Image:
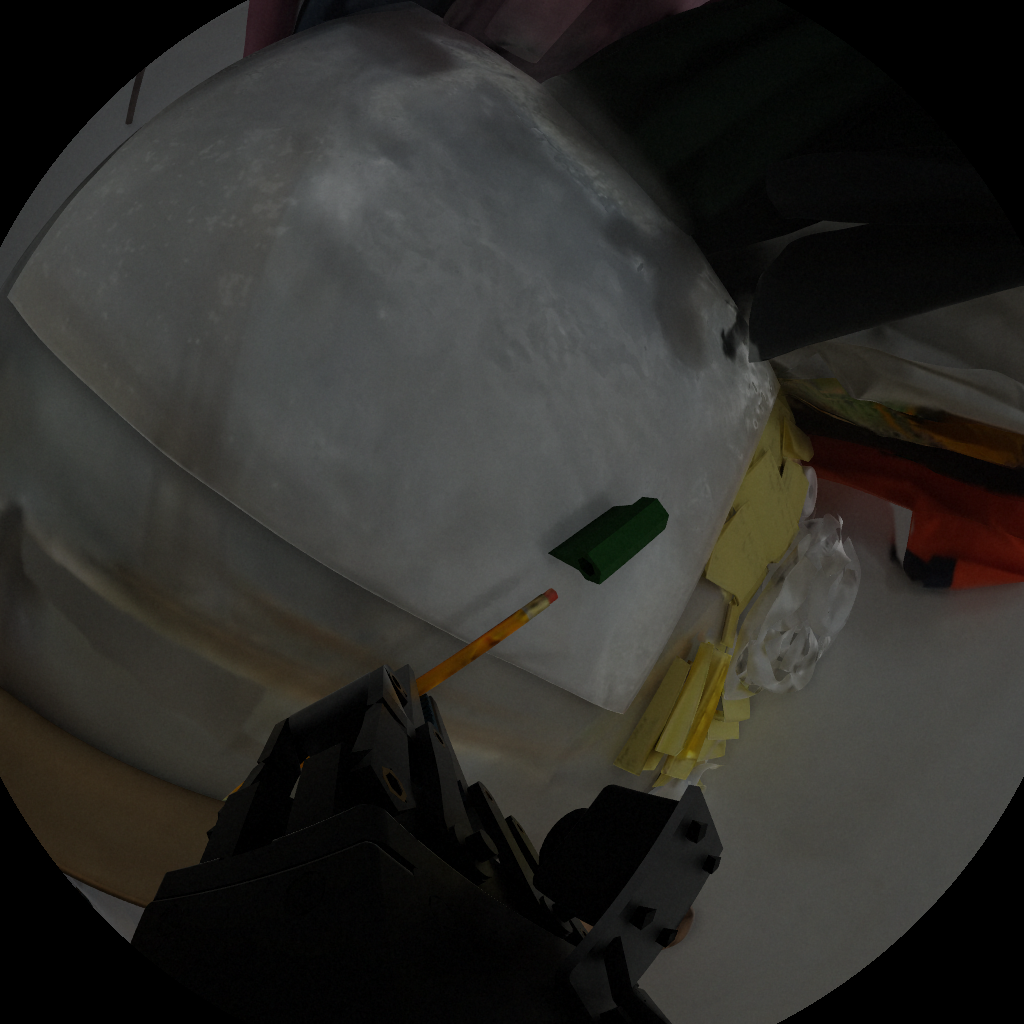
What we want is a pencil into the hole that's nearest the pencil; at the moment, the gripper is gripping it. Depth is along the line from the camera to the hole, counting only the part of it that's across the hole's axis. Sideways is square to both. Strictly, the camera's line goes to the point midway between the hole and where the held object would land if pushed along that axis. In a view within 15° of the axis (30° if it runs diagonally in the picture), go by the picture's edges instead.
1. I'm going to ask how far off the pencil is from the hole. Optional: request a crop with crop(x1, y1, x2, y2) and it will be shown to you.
crop(520, 510, 660, 650)
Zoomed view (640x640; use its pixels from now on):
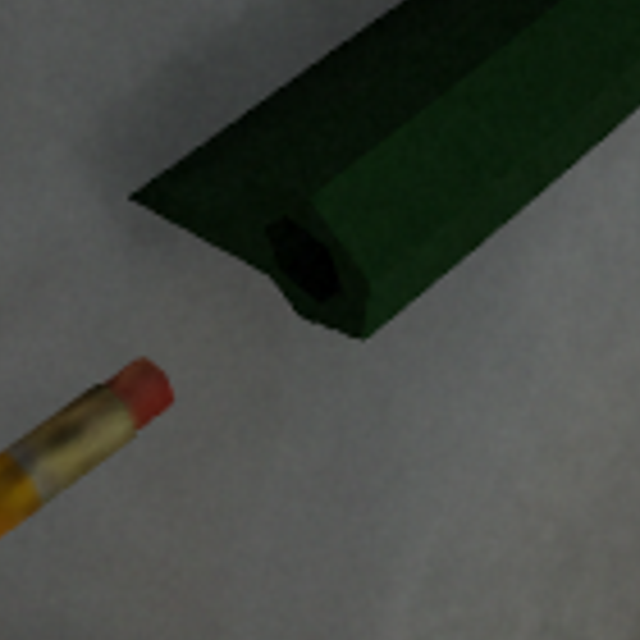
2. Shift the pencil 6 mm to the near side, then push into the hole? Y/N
Yes. It's already straight, so go ahead.
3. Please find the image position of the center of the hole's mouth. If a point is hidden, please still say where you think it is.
x=303, y=260
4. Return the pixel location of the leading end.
x=159, y=377
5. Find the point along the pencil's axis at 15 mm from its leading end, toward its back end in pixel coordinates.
x=48, y=459
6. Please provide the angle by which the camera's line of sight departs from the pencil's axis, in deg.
69 degrees
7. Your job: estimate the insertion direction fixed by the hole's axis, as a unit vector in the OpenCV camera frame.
[0.79, -0.49, 0.37]
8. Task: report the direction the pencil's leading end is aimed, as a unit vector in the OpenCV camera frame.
[0.79, -0.48, 0.39]
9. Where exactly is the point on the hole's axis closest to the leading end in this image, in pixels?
x=173, y=360
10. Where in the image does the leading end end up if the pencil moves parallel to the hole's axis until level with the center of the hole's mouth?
x=287, y=279
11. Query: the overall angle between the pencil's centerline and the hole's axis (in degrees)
1 degree
